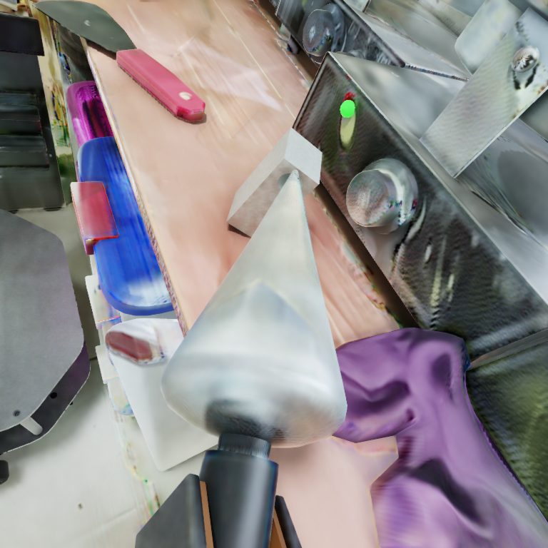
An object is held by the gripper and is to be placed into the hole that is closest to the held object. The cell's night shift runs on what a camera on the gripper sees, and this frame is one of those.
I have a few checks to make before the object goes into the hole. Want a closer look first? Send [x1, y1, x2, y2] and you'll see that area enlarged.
[230, 140, 350, 260]
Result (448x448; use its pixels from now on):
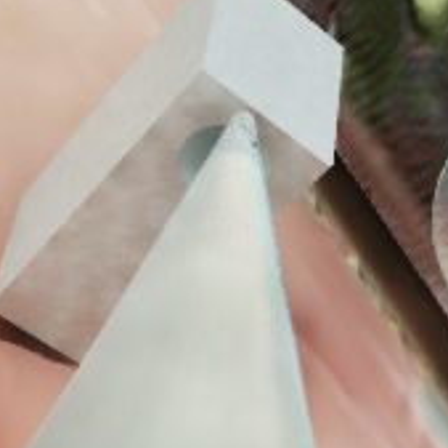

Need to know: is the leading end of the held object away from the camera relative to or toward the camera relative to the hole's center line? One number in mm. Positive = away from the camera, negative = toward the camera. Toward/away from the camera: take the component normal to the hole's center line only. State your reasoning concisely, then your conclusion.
Leading end at (244, 115), hole at (223, 165)
Gap along the axis ≈ 0.5 mm
Pushed straight in, it lands at (244, 113)
Its miss has a component of 54.5 px toward the camera
Scale that way ≈ 4.97 px/mm
Offset = 54.5 / 4.97 = 11.0 mm
Answer: -11.0

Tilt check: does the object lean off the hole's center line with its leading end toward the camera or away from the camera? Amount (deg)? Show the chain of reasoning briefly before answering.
If it were straight, the object would be seen about 34° from end-on
It's seen about 35° from end-on
Its tail end leans 35 - 34 = 1° away from the camera, so its leading end points toward the camera
Answer: toward, 1°

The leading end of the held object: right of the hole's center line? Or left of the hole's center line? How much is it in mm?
right, 2.0 mm

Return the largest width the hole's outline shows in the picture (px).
93 px

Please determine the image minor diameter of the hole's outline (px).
77 px

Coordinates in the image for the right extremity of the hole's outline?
(269, 173)

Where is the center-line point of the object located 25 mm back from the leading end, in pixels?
(226, 210)

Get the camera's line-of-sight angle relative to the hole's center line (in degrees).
37°
